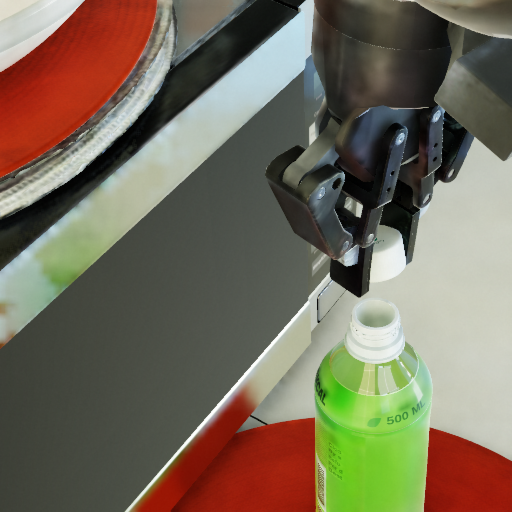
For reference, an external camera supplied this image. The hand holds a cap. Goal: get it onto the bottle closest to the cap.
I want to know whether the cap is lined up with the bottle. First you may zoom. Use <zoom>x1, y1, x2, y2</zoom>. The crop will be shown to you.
<zoom>310, 230, 440, 360</zoom>
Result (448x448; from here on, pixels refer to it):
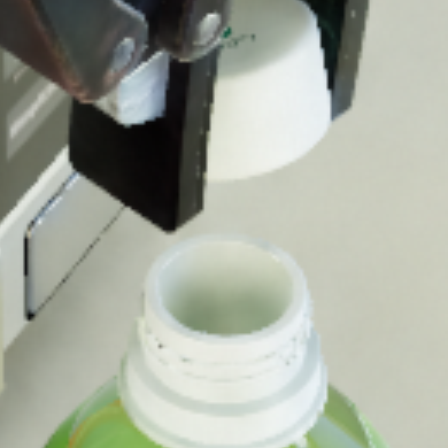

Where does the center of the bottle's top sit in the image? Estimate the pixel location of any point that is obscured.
[225, 287]

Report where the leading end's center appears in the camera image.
[230, 130]

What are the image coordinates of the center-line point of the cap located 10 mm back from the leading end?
[221, 72]

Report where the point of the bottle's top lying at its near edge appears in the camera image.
[223, 345]

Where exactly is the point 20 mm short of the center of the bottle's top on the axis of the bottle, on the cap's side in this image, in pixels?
[228, 192]

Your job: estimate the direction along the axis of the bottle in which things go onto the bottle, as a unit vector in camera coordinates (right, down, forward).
[0.04, 0.75, 0.66]

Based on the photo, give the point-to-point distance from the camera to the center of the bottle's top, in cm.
64.1 cm

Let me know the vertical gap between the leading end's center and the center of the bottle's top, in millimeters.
32.9

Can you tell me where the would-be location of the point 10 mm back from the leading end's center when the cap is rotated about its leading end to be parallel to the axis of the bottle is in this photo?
[232, 79]

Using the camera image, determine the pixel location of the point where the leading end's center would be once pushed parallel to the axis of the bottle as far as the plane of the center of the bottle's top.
[226, 288]

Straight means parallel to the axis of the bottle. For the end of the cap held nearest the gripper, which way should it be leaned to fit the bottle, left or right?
right

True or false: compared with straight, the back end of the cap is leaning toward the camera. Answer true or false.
false

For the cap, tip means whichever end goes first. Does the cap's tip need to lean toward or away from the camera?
It needs to lean away from the camera.
